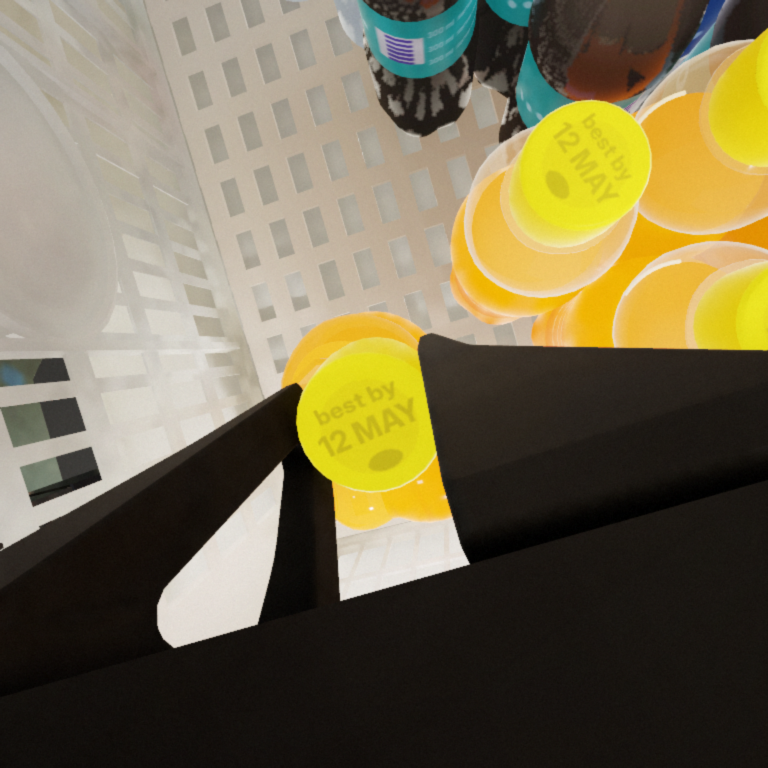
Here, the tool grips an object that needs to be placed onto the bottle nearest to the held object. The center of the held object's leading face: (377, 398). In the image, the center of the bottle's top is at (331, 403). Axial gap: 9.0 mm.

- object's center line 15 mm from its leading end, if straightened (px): (366, 407)

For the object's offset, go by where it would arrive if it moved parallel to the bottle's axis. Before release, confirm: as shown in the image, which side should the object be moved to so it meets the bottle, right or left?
Left

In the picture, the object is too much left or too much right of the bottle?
Too much right
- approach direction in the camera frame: [0.12, -0.08, 0.99]
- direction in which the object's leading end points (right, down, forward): [0.08, -0.25, 0.97]

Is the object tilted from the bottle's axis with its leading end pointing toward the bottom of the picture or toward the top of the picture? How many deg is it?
up, 9.7°

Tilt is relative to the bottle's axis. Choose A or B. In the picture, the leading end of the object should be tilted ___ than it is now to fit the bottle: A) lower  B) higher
A

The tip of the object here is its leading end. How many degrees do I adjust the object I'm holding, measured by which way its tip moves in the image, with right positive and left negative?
2.6°
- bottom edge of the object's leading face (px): (378, 457)
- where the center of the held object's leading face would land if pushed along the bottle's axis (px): (382, 394)

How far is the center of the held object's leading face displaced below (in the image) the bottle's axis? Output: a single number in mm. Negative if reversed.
-2.3
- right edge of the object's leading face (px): (440, 398)
